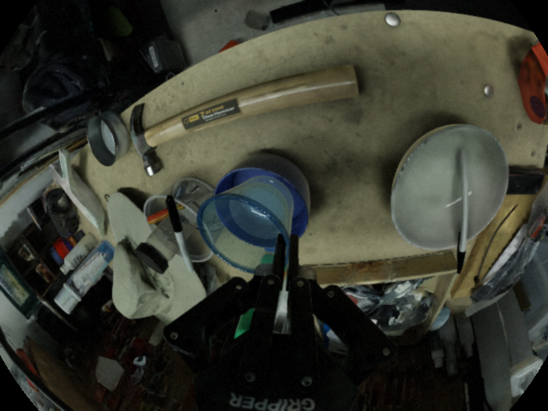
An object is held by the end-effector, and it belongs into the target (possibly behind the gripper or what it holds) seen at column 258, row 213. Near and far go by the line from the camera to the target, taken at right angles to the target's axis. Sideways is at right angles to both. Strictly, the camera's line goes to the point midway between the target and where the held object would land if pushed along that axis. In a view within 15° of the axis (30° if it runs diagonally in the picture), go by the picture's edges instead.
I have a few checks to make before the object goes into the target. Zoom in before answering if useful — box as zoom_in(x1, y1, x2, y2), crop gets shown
zoom_in(160, 50, 410, 300)
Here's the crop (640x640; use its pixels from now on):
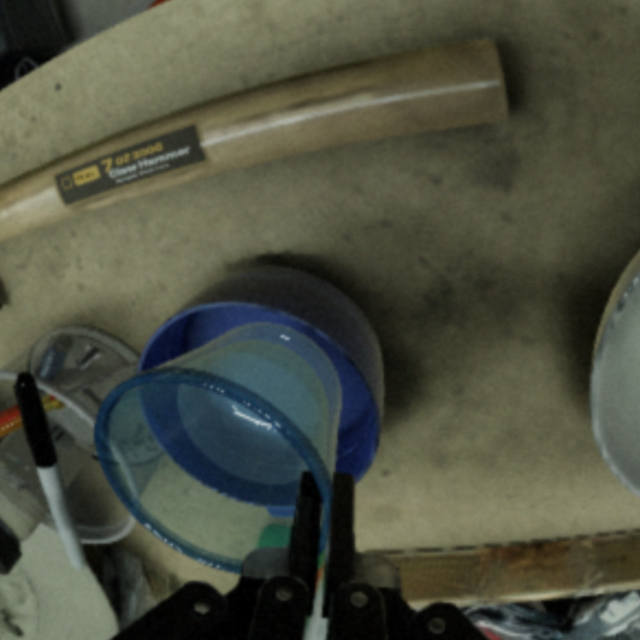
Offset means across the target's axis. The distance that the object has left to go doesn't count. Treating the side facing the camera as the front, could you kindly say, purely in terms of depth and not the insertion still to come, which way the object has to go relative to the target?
Toward the back
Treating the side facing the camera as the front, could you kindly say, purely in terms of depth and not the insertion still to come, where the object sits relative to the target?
In front of it
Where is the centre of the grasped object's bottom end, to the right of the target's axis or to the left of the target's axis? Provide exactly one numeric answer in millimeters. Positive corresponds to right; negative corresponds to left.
2.3
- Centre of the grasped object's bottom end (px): (276, 381)
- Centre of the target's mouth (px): (251, 418)
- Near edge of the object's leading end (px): (301, 331)
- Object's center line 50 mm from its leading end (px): (219, 465)
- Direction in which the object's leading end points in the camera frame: [0.34, -0.55, 0.77]
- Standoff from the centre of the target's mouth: 3.8 mm
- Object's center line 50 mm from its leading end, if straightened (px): (233, 469)
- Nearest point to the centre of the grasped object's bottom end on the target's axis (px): (248, 424)
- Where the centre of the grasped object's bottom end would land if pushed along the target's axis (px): (279, 376)
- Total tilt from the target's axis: 5 degrees
